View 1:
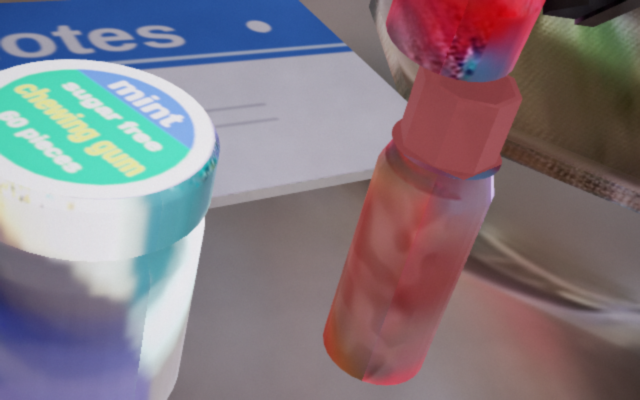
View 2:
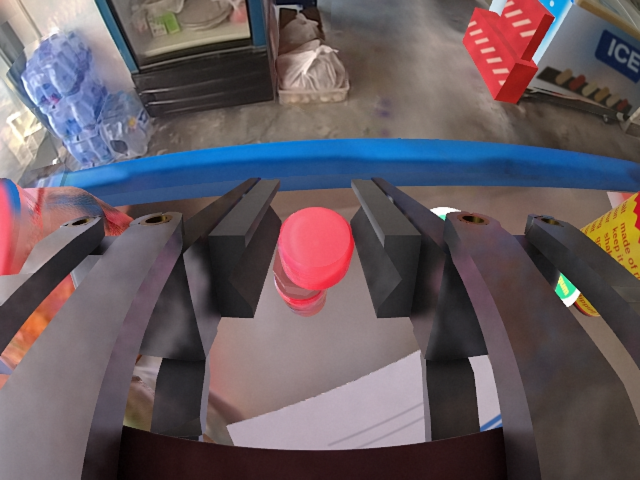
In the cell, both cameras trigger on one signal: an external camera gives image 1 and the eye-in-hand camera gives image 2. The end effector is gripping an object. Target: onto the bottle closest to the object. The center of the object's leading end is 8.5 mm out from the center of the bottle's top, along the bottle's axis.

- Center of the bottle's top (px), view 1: (471, 79)
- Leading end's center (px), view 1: (450, 41)
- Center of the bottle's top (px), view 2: (298, 263)
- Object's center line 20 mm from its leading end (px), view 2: (315, 234)
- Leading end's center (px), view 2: (315, 257)
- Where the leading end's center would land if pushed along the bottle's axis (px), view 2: (315, 263)
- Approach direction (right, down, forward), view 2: [-0.01, 0.35, 0.94]
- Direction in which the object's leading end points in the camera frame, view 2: [-0.01, 0.47, 0.88]
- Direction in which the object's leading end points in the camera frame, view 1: [-0.23, 0.70, 0.68]

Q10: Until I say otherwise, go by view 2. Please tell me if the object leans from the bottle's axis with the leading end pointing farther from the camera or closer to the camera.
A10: Closer

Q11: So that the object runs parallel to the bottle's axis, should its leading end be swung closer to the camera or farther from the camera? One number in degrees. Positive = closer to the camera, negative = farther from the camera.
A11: -7

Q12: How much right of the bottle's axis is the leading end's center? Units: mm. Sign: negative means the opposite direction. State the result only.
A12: 8

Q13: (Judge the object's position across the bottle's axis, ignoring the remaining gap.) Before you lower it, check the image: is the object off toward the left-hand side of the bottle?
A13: No
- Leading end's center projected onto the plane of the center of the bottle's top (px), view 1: (438, 75)
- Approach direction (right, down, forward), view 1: [-0.22, 0.78, 0.58]
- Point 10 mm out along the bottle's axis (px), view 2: (297, 256)

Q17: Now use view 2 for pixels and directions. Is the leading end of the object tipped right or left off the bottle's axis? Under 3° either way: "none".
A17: none
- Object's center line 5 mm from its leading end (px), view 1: (458, 21)
